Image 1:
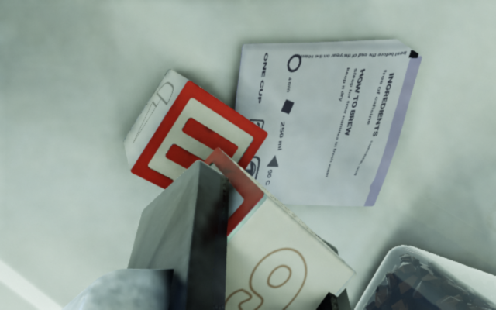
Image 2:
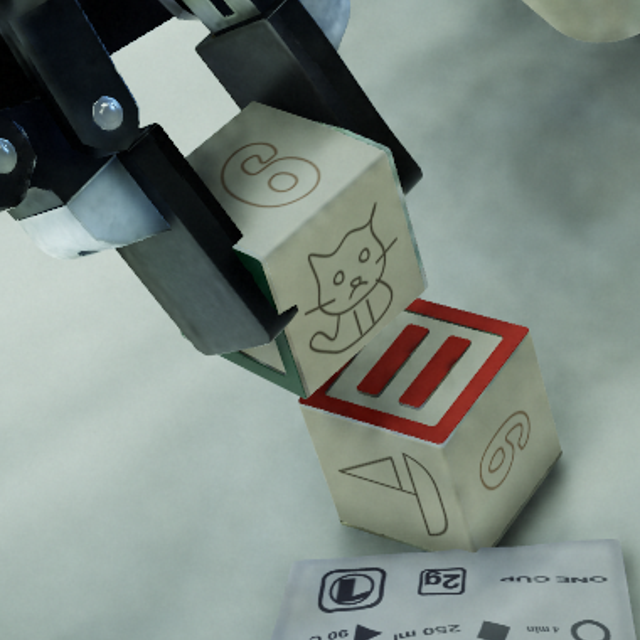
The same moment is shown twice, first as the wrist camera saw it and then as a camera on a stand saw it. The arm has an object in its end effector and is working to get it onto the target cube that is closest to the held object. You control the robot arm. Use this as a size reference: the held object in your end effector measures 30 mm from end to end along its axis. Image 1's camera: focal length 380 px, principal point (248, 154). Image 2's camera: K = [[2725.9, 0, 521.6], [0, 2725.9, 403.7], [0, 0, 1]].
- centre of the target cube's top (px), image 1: (203, 152)
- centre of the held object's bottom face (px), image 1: (219, 224)
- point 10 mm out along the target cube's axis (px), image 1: (212, 163)
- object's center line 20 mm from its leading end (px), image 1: (245, 266)
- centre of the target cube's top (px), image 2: (413, 363)
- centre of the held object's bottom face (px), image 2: (305, 312)
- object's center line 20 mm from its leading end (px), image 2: (275, 221)
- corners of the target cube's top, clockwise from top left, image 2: (386, 287), (531, 326), (442, 444), (294, 401)
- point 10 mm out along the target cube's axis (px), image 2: (399, 320)
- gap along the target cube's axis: 16 mm
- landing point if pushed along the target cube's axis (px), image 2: (329, 380)
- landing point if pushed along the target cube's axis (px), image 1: (204, 198)

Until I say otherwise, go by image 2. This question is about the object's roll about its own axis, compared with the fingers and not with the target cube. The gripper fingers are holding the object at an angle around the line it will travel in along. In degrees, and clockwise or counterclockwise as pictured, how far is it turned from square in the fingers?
7 degrees, clockwise

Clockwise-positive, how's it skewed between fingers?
+7°

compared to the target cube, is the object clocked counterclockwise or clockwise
clockwise

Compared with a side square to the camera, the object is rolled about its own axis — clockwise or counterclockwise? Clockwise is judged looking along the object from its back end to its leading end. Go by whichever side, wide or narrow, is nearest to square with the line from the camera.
counterclockwise
